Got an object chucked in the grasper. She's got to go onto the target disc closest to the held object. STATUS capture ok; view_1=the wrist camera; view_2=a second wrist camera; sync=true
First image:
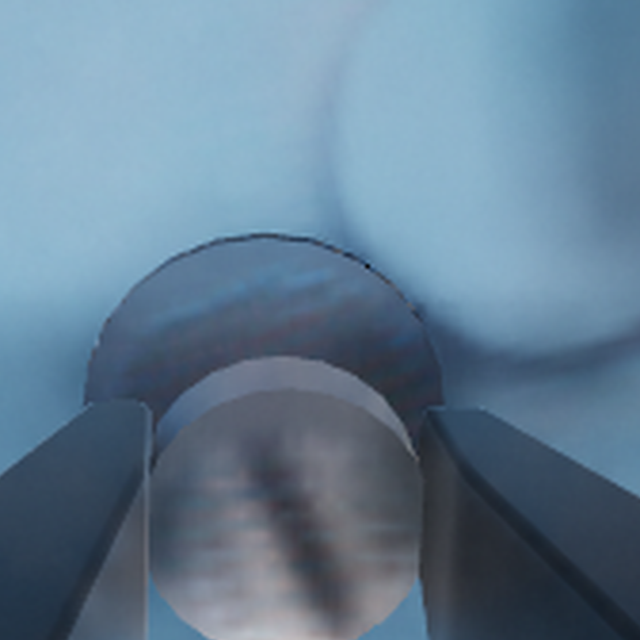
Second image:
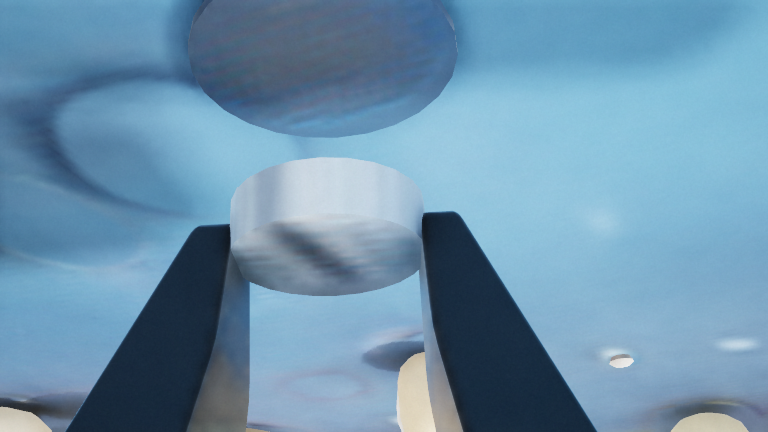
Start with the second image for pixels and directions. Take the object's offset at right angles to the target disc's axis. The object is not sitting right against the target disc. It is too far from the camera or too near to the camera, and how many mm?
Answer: Too far from the camera, by 1.9 mm.

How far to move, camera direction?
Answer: 1.9 mm toward the camera.

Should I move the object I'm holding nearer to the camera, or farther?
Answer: I should move it nearer.
